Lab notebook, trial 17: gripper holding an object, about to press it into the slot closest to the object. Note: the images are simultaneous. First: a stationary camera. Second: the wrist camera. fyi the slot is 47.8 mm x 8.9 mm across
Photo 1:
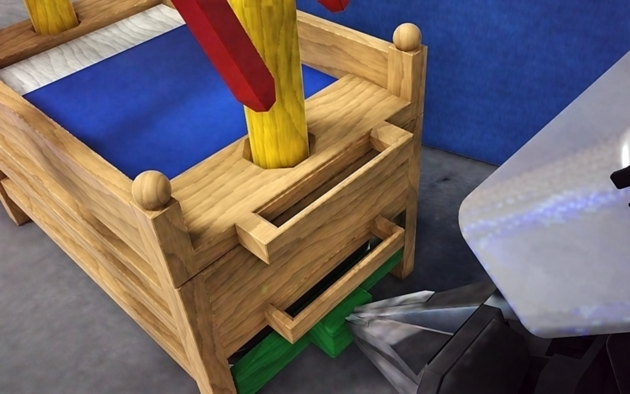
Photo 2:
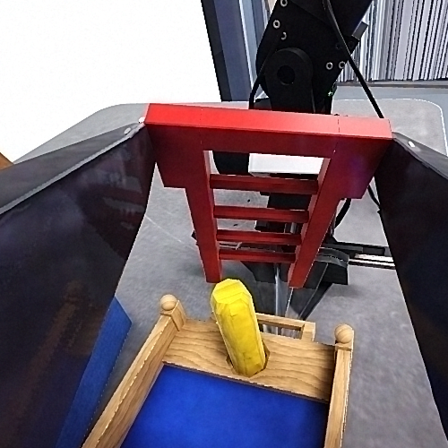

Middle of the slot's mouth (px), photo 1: (328, 173)
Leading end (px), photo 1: (306, 54)
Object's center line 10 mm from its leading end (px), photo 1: (287, 19)
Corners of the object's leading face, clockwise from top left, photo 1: (337, 4), (352, 1), (269, 113), (253, 114)
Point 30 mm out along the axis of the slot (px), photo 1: (322, 81)
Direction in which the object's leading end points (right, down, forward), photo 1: [0.44, 0.68, 0.59]
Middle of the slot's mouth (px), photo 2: (259, 323)
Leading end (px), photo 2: (254, 282)
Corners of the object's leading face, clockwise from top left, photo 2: (210, 275), (298, 280), (298, 289), (209, 284)
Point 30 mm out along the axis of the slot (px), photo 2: (251, 289)
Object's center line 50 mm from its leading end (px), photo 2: (259, 230)
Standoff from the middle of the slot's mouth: 38.5 mm
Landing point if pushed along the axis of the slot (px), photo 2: (264, 326)
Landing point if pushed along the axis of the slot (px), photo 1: (316, 177)

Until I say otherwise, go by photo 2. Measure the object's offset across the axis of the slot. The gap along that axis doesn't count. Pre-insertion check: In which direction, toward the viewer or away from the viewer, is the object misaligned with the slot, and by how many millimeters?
Toward the viewer, 3.0 mm

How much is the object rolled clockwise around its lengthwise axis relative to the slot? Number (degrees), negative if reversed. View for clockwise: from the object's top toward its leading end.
-14

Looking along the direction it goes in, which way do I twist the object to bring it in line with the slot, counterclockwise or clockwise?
Twist it 14° clockwise.

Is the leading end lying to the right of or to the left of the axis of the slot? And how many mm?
Right, 2.2 mm

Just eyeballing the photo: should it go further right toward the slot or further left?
It should go further left.

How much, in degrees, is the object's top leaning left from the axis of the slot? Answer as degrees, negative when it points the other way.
-6

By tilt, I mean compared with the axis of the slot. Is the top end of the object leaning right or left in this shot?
Right.

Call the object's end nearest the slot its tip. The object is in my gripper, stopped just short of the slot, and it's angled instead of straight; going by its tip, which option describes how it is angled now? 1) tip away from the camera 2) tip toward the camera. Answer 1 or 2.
1

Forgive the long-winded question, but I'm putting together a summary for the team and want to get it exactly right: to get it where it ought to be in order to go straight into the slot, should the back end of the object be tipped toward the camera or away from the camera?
Away
